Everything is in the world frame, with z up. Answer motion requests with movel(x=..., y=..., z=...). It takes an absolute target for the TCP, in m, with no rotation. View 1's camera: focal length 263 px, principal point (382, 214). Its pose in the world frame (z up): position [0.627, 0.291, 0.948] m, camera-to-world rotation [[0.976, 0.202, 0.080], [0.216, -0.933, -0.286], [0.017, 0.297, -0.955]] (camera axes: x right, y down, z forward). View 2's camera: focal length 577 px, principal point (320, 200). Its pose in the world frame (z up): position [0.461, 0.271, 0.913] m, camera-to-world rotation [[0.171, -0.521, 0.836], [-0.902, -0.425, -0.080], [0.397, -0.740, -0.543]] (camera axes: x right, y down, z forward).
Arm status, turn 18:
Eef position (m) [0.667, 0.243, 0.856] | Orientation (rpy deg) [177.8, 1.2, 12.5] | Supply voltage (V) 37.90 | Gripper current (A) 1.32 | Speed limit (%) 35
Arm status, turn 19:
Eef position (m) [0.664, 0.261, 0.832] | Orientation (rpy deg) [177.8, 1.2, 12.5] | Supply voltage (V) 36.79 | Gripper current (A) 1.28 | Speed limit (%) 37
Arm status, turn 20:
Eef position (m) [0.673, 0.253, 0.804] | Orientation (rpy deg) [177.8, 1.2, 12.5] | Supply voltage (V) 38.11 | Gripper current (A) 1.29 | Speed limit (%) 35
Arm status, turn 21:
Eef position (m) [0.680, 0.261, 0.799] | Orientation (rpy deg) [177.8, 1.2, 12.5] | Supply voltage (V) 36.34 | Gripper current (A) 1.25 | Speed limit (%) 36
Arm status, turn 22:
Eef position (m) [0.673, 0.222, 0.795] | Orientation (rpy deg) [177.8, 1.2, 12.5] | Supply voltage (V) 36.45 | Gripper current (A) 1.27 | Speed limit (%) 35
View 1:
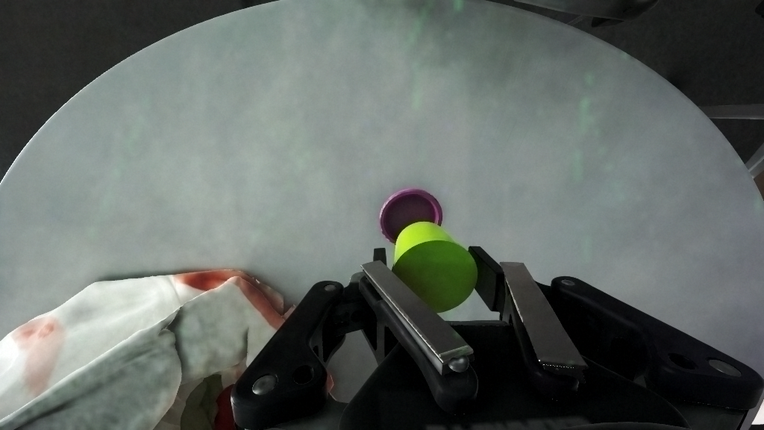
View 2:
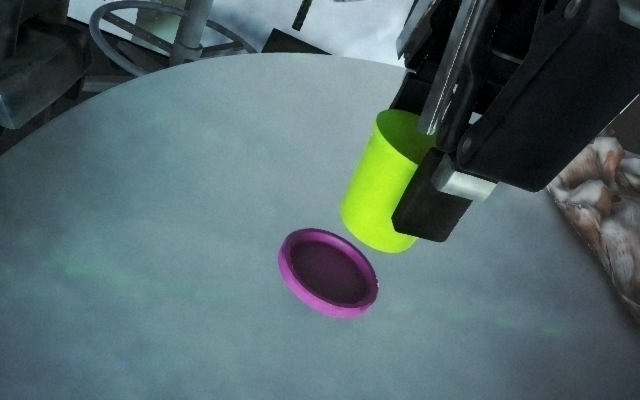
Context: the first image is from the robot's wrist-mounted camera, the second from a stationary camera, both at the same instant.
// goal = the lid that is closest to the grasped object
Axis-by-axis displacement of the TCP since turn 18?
[0.006, -0.021, -0.061]
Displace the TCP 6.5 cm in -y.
movel(x=0.673, y=0.157, z=0.795)
